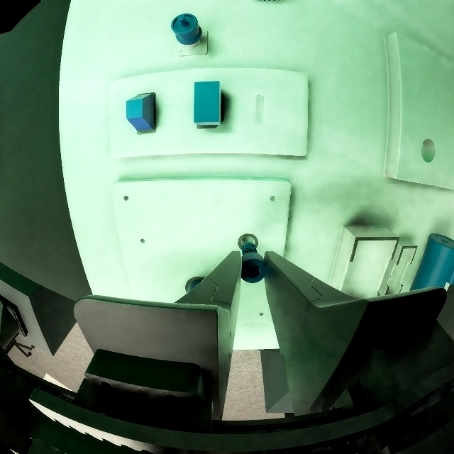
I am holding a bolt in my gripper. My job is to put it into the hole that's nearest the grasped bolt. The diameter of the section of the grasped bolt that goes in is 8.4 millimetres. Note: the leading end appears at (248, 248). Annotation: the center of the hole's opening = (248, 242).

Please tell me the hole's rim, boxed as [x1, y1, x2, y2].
[240, 236, 255, 249]

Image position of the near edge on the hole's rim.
(247, 236)

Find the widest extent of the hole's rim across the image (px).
14 px

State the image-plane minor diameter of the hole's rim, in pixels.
12 px

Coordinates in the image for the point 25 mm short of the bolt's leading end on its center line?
(251, 268)

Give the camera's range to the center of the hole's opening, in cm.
14.2 cm

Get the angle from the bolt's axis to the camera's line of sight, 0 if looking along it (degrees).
23 degrees

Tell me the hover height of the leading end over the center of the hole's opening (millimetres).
12.2 mm

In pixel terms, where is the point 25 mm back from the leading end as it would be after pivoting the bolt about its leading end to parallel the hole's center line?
(251, 273)

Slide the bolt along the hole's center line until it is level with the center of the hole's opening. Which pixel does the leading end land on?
(247, 239)

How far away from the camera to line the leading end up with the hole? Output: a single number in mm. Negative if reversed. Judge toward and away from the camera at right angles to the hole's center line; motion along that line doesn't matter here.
2.2

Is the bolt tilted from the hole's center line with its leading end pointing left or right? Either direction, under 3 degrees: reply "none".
none

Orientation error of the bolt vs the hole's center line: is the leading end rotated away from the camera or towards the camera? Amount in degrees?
away, 5 degrees
